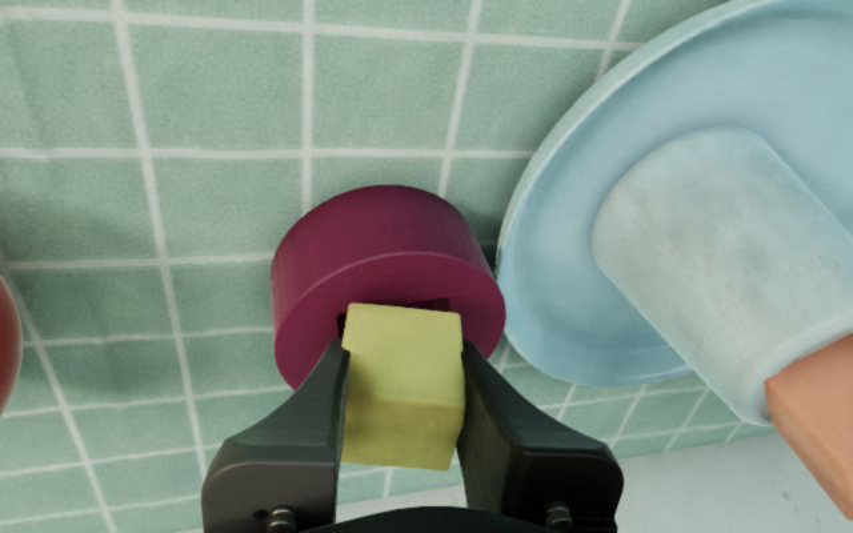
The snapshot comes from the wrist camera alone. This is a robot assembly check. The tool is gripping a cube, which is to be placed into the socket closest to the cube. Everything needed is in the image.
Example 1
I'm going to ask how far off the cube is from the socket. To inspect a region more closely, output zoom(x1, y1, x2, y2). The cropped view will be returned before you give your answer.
zoom(220, 180, 510, 470)
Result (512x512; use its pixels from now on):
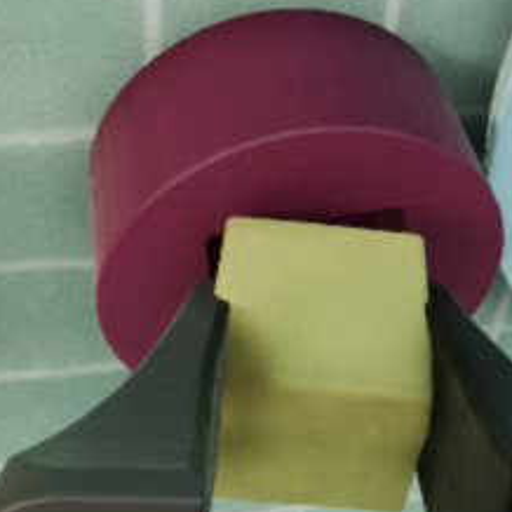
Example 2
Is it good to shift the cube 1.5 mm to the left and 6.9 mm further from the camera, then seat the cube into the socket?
Not yet. Swing the cube's rear end 14° to the right and 4° further from the camera, pivoting on its leading end. Twist it 5° anticlockwise, as seen from its rear end. Then make that move, and slide it straight in.
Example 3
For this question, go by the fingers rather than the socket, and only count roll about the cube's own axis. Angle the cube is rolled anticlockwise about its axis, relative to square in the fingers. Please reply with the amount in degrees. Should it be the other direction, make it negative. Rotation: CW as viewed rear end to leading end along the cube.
1
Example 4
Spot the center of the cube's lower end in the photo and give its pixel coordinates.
(318, 292)
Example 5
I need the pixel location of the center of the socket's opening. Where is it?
(308, 286)
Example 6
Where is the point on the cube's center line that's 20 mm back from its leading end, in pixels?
(311, 381)
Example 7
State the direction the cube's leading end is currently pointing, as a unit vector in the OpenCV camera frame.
[0.02, -0.65, 0.76]
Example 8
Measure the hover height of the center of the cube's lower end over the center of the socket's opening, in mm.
7.5 mm
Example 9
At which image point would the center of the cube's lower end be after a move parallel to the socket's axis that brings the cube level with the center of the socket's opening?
(310, 261)
